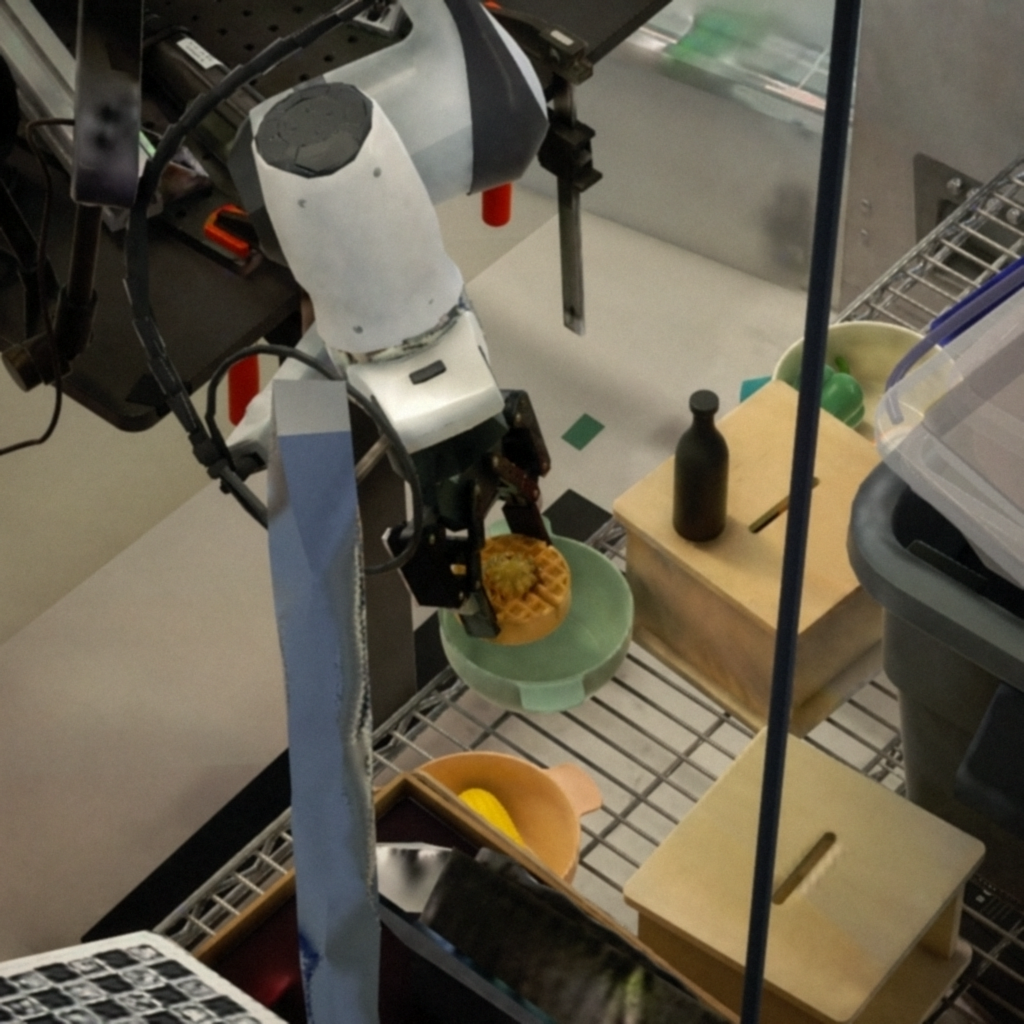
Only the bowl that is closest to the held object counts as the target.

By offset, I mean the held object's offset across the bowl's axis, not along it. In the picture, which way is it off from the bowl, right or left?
left
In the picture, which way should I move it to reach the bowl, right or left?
right
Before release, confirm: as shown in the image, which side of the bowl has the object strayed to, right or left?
Left
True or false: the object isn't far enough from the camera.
False
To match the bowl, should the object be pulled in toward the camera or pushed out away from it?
Pulled in
